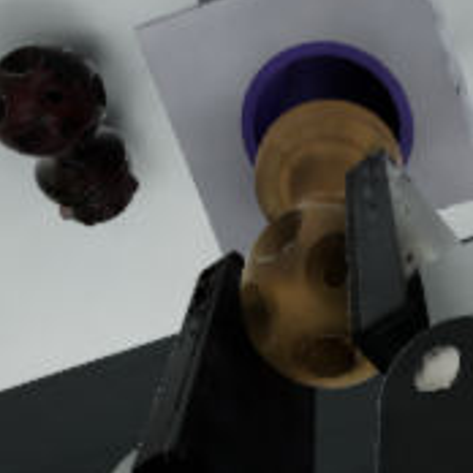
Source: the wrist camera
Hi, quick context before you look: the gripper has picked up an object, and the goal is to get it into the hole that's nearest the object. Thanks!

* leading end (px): (329, 167)
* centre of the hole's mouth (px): (325, 128)
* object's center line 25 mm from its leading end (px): (325, 225)
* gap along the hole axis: 6.3 mm
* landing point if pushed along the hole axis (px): (334, 158)
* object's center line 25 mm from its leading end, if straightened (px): (301, 215)
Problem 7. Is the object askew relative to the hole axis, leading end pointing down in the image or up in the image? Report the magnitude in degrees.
4.1° up
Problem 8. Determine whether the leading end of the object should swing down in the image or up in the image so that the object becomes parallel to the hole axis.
down
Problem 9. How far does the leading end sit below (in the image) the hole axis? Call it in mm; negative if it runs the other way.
6.5
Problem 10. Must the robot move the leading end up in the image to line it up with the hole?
yes
